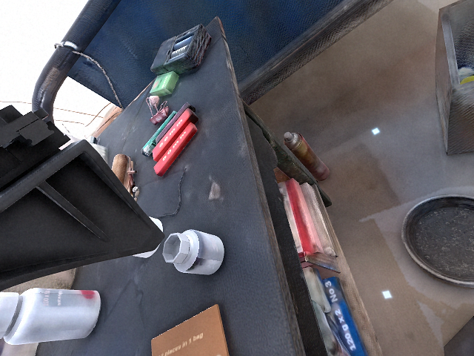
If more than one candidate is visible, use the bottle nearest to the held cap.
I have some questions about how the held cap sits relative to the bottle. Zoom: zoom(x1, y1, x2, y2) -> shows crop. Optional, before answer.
zoom(120, 190, 220, 290)
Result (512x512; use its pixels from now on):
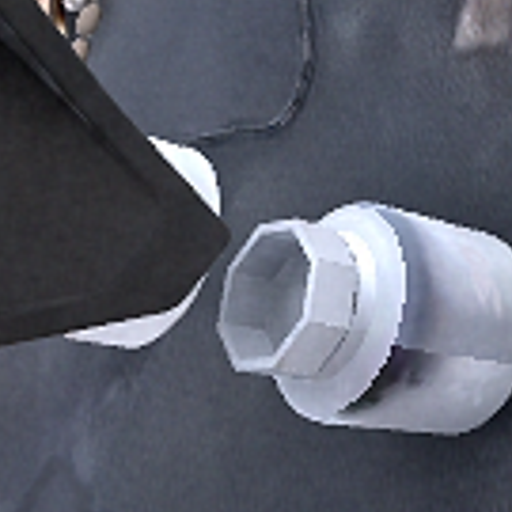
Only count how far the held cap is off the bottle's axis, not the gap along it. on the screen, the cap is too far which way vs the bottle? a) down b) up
b
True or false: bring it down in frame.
True
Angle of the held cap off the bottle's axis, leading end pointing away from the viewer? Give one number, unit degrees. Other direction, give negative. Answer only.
-0.4
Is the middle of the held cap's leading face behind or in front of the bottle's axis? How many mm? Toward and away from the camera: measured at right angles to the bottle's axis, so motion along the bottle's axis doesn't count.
7.2 mm behind
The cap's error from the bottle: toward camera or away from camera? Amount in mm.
Away from camera, 7.2 mm.
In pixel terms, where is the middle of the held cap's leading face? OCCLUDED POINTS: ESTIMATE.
(165, 247)
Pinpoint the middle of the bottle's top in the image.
(266, 293)
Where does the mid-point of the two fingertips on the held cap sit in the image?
(150, 254)
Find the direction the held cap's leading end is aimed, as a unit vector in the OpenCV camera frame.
[0.61, 0.38, 0.69]
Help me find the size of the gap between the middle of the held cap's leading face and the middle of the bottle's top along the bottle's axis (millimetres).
13.3
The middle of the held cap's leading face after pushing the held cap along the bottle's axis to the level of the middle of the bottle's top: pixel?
(243, 264)
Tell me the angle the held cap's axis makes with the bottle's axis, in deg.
0.8
